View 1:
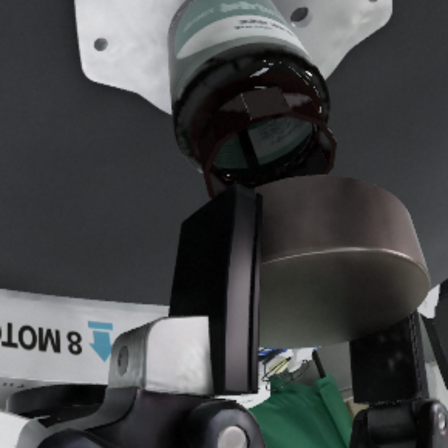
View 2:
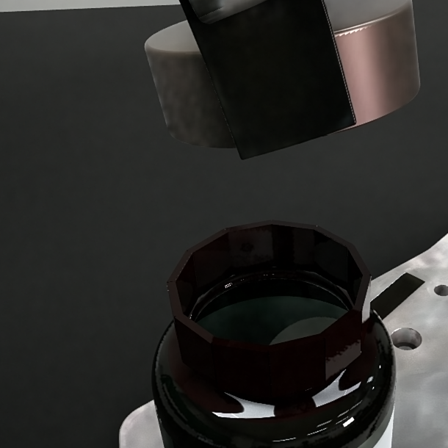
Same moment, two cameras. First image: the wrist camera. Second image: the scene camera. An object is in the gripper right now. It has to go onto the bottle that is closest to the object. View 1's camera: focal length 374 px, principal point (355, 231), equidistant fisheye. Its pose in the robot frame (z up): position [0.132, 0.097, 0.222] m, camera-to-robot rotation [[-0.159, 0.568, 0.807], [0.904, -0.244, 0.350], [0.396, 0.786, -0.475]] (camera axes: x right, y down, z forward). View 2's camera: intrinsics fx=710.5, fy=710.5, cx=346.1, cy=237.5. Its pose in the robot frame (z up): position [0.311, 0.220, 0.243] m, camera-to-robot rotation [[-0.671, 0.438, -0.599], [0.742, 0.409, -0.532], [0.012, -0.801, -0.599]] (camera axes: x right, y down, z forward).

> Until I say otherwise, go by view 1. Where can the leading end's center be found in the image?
(308, 248)
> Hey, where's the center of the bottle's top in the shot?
(272, 168)
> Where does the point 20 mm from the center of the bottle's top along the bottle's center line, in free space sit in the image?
(289, 212)
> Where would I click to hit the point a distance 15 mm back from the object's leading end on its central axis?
(315, 301)
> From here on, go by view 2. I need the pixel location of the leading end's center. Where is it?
(294, 102)
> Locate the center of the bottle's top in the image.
(269, 278)
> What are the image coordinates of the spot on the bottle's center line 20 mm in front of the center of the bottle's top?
(264, 209)
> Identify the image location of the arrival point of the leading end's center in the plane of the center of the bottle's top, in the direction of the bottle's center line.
(299, 252)
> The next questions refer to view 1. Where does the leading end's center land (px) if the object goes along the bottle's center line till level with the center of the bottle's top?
(266, 144)
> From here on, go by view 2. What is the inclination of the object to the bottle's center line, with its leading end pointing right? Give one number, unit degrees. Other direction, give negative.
8
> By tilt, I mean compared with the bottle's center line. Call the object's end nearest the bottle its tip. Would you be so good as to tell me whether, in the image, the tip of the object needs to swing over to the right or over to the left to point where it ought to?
It needs to swing 8° over to the left.
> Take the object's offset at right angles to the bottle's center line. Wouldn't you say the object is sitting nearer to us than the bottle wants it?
No
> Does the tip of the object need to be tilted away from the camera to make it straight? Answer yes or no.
yes
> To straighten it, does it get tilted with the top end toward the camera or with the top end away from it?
Top toward
